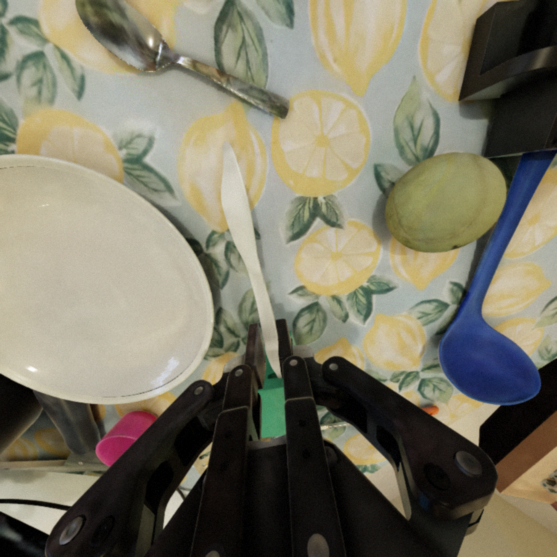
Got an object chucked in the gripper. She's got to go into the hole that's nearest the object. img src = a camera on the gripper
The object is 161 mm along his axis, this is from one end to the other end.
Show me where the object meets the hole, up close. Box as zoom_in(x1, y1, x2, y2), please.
zoom_in(230, 320, 330, 420)
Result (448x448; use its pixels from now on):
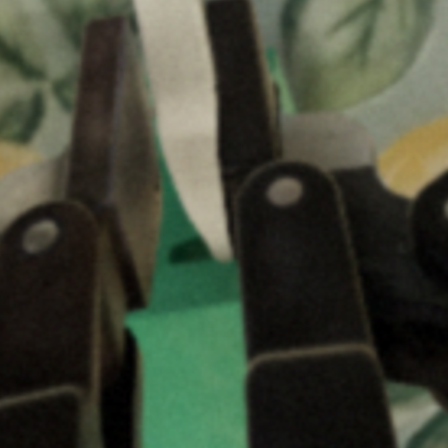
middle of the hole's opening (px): [206, 247]
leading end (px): [226, 255]
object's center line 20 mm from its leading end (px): [204, 164]
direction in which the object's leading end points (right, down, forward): [0.19, 0.93, 0.32]
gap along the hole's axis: 1.7 mm
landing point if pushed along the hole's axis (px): [229, 262]
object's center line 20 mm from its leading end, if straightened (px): [191, 169]

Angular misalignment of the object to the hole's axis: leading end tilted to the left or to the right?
left

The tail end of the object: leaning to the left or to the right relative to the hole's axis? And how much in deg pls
7 degrees right

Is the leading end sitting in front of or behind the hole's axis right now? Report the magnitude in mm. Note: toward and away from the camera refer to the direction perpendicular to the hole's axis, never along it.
5.7 mm in front

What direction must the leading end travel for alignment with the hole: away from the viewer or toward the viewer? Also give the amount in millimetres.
5.7 mm away
